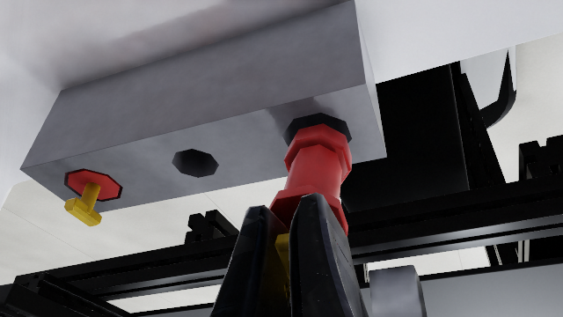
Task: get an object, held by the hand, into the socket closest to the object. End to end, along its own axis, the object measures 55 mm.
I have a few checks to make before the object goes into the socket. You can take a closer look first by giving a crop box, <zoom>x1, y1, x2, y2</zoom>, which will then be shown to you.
<zoom>220, 110, 410, 300</zoom>
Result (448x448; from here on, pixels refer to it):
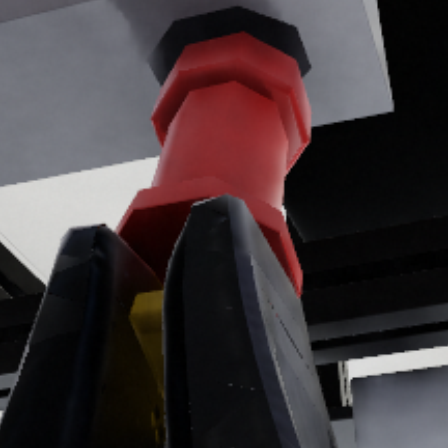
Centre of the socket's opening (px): (229, 64)
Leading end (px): (235, 97)
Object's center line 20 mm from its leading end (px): (219, 175)
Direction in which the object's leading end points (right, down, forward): [0.17, -0.47, 0.86]
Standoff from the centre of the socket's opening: 6 mm
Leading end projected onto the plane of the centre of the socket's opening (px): (234, 61)
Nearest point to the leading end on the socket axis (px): (230, 99)
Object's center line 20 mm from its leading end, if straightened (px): (239, 223)
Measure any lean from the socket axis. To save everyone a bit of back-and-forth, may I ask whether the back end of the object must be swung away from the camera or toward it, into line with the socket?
Away
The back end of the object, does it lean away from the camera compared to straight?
No
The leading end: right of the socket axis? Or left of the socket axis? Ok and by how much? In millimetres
Right, 1 mm
